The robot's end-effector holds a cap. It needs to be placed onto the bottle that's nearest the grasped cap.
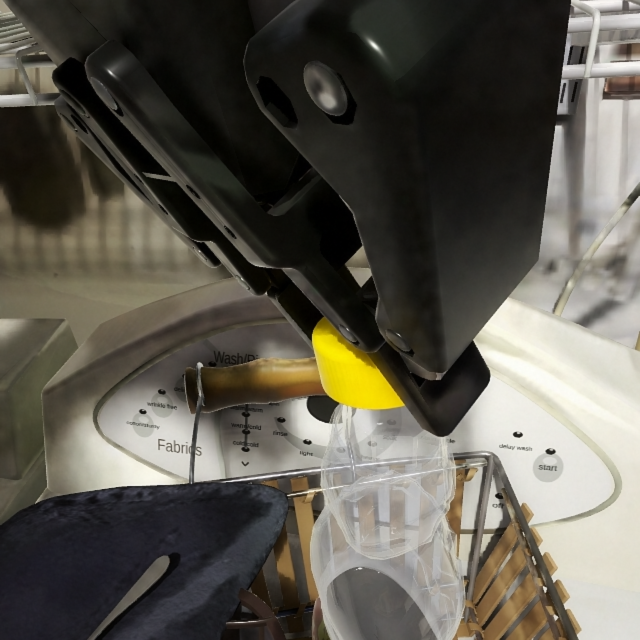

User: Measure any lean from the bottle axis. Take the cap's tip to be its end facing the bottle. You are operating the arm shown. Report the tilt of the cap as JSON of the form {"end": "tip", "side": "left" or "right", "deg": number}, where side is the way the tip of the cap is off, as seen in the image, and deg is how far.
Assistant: {"end": "tip", "side": "right", "deg": 7}
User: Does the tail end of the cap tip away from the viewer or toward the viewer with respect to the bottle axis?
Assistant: away
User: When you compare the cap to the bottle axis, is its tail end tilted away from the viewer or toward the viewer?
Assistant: away
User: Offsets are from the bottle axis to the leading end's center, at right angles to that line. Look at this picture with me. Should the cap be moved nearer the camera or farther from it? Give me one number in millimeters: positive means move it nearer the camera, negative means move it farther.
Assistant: +2 mm
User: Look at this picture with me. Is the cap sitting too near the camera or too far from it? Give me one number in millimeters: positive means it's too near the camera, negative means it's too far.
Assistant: -2 mm
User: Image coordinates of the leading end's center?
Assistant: (385, 372)
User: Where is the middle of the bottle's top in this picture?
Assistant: (394, 400)
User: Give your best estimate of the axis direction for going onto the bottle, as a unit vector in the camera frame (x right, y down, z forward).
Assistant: [0.08, 0.80, 0.59]
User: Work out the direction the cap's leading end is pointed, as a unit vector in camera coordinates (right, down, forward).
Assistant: [0.19, 0.89, 0.42]
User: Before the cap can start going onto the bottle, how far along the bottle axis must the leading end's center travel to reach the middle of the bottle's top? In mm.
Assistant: 9 mm
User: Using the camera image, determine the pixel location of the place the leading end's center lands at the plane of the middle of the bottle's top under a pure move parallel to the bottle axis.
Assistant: (385, 396)
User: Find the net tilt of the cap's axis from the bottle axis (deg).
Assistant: 13°
